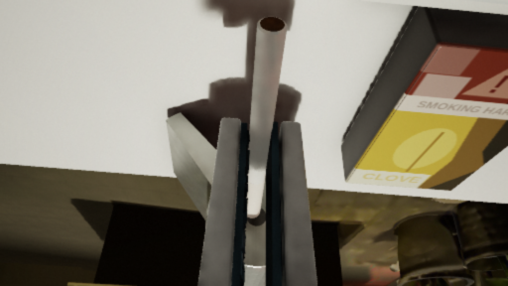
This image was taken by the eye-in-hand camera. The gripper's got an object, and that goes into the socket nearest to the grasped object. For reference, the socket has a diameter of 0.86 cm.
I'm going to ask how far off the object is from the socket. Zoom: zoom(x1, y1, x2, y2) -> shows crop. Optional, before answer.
zoom(200, 150, 300, 250)
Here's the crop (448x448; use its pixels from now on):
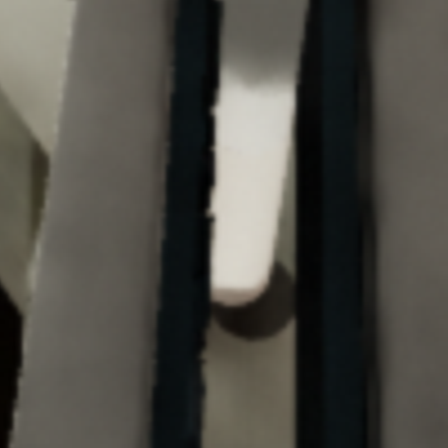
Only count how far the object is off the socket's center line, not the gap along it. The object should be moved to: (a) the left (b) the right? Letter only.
b
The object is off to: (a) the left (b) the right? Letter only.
a
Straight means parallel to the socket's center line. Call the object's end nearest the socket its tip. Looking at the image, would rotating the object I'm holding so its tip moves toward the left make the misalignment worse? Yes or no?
No
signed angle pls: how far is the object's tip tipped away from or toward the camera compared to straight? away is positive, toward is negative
-4°
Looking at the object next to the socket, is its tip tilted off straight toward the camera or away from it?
Its tip is tilted off toward the camera.
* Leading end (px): (232, 273)
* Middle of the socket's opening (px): (251, 295)
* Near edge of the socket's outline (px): (239, 338)
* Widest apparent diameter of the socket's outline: 94 px
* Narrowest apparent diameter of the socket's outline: 86 px
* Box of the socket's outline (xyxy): [205, 252, 298, 340]
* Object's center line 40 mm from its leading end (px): (260, 14)
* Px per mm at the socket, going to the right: 10.7
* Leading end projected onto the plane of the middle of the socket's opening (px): (228, 287)
